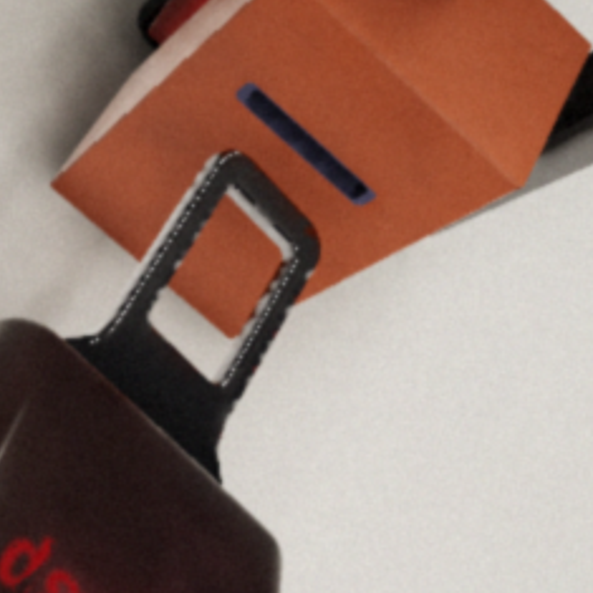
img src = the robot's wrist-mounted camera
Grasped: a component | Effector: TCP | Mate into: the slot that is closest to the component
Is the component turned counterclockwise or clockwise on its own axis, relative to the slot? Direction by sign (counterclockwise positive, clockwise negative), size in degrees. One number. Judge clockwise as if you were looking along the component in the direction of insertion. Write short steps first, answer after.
Across its leading end, its midline runs from [230, 143] to [319, 238]
Matched to the slot, that would run from [223, 146] to [326, 235]
So it's rolled about 9° clockwise
Final answer: -9
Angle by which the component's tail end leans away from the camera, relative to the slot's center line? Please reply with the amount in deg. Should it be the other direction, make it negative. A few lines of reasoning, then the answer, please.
If it were straight, the component would be seen about 52° from end-on
It's seen about 55° from end-on
Its tail end leans 55 - 52 = 3° farther from the camera, so its leading end points closer to the camera
Final answer: 3
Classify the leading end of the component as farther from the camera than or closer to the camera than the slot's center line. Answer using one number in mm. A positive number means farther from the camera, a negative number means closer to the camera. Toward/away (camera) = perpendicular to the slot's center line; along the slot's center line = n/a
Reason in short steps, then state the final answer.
Leading end at [275, 191], slot at [305, 145]
Gap along the axis ≈ 12.5 mm
Pushed straight in, it lands at [314, 129]
Its miss has a component of 18.5 px closer to the camera
Scale that way ≈ 4.88 px/mm
Offset = 18.5 / 4.88 = 3.8 mm
Final answer: -3.8
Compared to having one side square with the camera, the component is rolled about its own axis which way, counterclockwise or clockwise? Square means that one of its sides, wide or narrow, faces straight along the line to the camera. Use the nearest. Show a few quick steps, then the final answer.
Across its leading end, its midline runs from [230, 143] to [319, 238]
Square to the camera, that would run from [216, 155] to [335, 227]
So it's rolled about 26° clockwise
Final answer: clockwise
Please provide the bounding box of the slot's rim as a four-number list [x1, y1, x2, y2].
[240, 87, 370, 201]
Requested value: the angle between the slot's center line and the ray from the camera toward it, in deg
49°
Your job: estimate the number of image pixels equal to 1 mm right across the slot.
7.2
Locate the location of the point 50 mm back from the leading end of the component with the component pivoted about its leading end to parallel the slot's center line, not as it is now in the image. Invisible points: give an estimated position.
[89, 490]
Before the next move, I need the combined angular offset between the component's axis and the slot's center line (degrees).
3°
